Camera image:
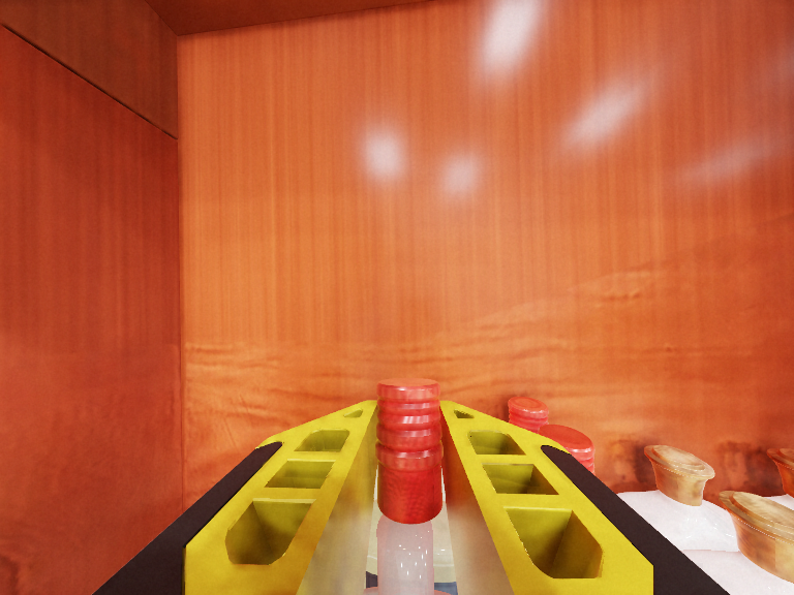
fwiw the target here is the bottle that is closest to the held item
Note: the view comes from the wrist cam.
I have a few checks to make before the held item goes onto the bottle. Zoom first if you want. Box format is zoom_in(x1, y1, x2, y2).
zoom_in(330, 315, 610, 595)
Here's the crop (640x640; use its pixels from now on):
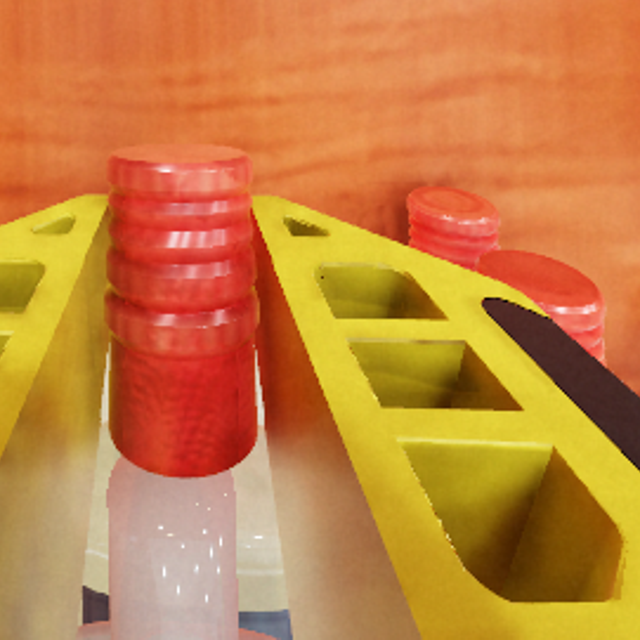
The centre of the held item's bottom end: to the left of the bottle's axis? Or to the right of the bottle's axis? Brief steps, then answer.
Lower end at [182, 427], bottle at [170, 486]
Gap along the axis ≈ 10.9 mm
Pushed straight on, it lands at [184, 505]
Its miss has a component of 13.5 px to the right
Scale that way ≈ 7.03 px/mm
Offset = 13.5 / 7.03 = 1.9 mm
So: Right
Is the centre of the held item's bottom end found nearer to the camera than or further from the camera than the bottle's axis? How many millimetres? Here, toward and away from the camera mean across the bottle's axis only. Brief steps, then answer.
Lower end at [182, 427], bottle at [170, 486]
Gap along the axis ≈ 10.9 mm
Pushed straight on, it lands at [184, 505]
Its miss has a component of 19.0 px nearer to the camera
Scale that way ≈ 7.08 px/mm
Offset = 19.0 / 7.08 = 2.7 mm
So: 2.7 mm nearer
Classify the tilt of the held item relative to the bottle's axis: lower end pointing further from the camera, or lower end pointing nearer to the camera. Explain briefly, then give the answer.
Lower end at [182, 427]
30 mm back along its center line: [179, 197]
If it were straight, that would be at [177, 211]
The difference has a component of 18.7 px further from the camera
At about 3.11 px/mm, that's 18.7 / 3.11 = 6.0 mm
Its back end leans asin(6.0 / 30) = 12° that way, so its lower end points nearer to the camera
So: Nearer
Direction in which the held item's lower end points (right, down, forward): [0.01, 0.98, -0.21]
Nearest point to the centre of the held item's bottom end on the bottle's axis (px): [168, 411]
